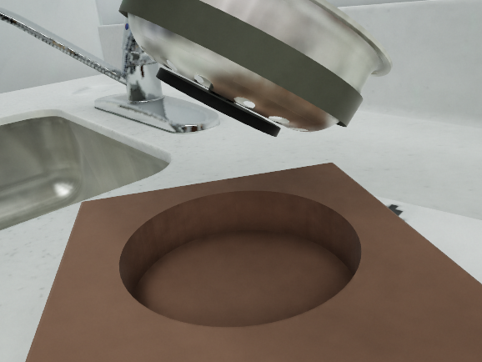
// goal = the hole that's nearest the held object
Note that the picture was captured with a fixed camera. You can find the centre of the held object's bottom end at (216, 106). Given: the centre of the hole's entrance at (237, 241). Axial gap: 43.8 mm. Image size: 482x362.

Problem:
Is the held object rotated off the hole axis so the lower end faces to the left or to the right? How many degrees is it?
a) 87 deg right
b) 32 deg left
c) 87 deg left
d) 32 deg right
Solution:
b
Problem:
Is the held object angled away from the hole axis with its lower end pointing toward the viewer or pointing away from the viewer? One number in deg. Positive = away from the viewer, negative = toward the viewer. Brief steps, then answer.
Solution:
If it were straight, the held object would be seen about 77° from end-on
It's seen about 87° from end-on
Its back end leans 87 - 77 = 10° away from the viewer, so its lower end points toward the viewer
Final answer: -10
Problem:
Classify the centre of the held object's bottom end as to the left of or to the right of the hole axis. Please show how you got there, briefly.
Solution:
Lower end at (216, 106), hole at (237, 241)
Gap along the axis ≈ 43.8 mm
Pushed straight in, it lands at (229, 227)
Its miss has a component of 6.1 px to the left
Scale that way ≈ 2.91 px/mm
Offset = 6.1 / 2.91 = 2.1 mm
Final answer: left
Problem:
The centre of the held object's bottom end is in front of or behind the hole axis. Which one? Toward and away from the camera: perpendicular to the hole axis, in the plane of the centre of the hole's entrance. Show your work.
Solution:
Lower end at (216, 106), hole at (237, 241)
Gap along the axis ≈ 43.8 mm
Pushed straight in, it lands at (229, 227)
Its miss has a component of 14.2 px away from the viewer
Scale that way ≈ 1.52 px/mm
Offset = 14.2 / 1.52 = 9.3 mm
Final answer: behind
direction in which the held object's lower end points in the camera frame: [-0.44, 0.88, 0.18]
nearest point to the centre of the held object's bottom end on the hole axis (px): (224, 112)
